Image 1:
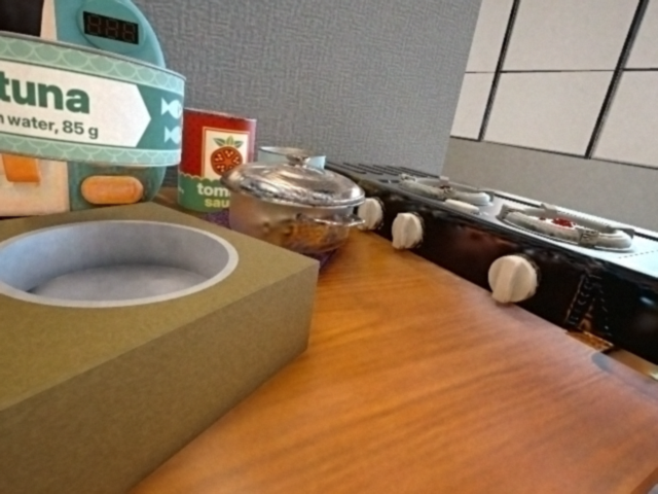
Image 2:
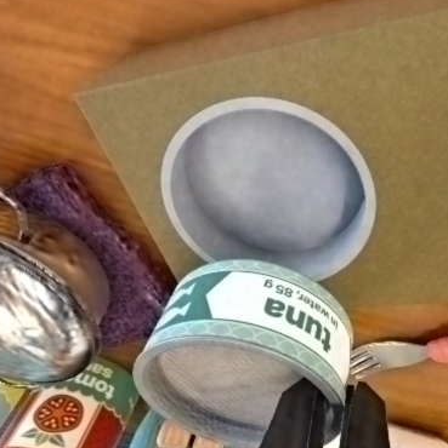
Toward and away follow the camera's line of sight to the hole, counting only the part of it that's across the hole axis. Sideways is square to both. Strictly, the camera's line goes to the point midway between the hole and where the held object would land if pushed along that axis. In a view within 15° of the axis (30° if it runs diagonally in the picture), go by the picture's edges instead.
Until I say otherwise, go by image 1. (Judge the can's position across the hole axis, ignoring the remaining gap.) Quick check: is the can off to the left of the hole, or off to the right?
It's off to the left.
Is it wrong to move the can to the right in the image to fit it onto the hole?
No
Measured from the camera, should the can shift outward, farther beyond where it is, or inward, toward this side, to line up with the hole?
Inward
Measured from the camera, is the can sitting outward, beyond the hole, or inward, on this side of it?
Outward
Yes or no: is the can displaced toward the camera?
No
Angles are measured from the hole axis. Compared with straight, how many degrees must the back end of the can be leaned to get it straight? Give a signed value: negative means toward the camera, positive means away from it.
-3.3°
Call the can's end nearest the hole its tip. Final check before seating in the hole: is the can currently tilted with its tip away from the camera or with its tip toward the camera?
It is tilted with its tip 3.3° toward the camera.
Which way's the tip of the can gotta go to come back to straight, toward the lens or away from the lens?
Away
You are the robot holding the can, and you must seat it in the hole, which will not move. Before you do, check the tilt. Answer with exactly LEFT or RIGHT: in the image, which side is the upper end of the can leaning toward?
RIGHT
